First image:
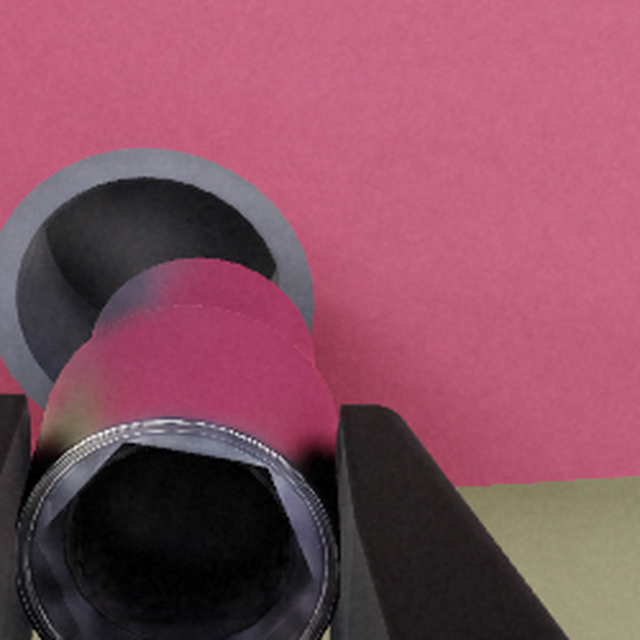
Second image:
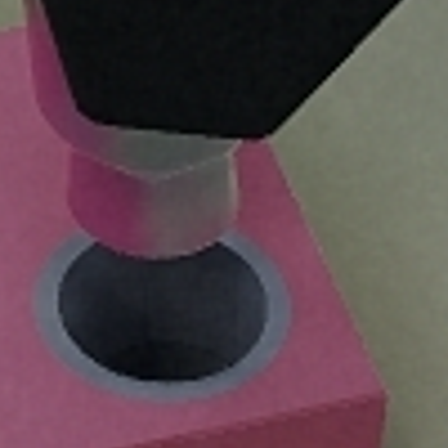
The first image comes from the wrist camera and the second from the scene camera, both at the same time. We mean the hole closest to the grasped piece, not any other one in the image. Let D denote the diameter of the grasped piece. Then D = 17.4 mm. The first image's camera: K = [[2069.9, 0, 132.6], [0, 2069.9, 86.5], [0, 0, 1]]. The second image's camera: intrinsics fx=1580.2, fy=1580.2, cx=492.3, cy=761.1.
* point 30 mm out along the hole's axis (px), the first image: (103, 532)
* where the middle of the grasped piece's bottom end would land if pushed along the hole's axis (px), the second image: (156, 268)
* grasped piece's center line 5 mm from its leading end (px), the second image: (151, 149)
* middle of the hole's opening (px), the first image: (149, 302)
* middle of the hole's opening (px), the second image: (164, 303)
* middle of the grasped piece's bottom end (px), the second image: (153, 197)
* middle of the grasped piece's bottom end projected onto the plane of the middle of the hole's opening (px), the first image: (208, 305)
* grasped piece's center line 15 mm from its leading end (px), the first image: (187, 475)
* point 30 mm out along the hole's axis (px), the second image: (151, 2)
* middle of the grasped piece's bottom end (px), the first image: (201, 359)
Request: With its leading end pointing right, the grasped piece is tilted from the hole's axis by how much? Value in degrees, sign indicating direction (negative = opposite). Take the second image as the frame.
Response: 0.0
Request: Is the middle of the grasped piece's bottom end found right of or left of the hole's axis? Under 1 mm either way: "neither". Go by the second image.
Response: neither
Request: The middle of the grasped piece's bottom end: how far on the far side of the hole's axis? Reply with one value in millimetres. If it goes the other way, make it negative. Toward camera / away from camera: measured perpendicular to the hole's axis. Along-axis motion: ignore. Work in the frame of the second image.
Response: 4.0
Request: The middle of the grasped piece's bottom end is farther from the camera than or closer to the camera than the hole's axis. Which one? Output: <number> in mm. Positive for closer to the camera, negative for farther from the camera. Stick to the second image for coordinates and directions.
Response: -4.0
